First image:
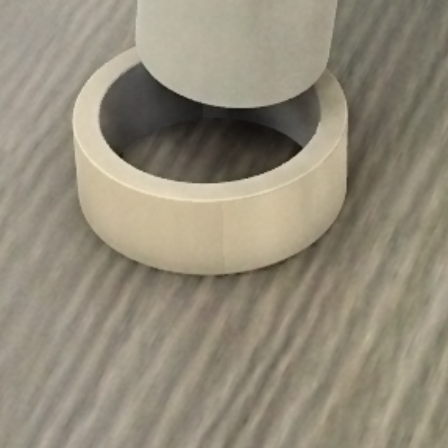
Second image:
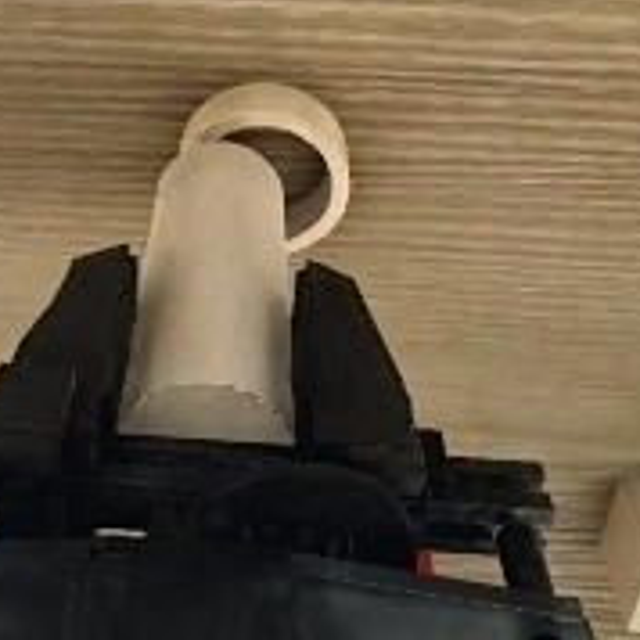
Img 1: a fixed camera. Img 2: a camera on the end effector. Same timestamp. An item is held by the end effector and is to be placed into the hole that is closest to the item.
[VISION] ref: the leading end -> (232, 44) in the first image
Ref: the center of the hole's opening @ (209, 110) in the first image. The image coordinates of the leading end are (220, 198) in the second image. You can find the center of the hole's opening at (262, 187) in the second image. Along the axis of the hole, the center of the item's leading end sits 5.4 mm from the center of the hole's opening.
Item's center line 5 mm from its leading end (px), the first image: (235, 17)
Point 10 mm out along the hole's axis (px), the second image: (261, 211)
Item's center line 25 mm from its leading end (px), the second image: (216, 252)
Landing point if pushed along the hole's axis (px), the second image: (221, 185)
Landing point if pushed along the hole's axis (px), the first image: (232, 73)

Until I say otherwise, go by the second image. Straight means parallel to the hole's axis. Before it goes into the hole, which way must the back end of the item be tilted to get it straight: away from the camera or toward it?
The back end must be tilted 7° away from the camera.

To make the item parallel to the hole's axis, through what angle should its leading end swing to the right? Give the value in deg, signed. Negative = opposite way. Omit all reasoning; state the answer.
1

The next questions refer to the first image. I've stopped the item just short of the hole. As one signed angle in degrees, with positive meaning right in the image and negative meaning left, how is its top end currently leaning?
6°

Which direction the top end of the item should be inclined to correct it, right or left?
It should be inclined to the left.

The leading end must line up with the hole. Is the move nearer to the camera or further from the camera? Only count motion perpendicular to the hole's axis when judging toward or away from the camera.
Nearer

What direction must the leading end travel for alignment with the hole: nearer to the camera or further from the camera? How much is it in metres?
Nearer, 0.009 m
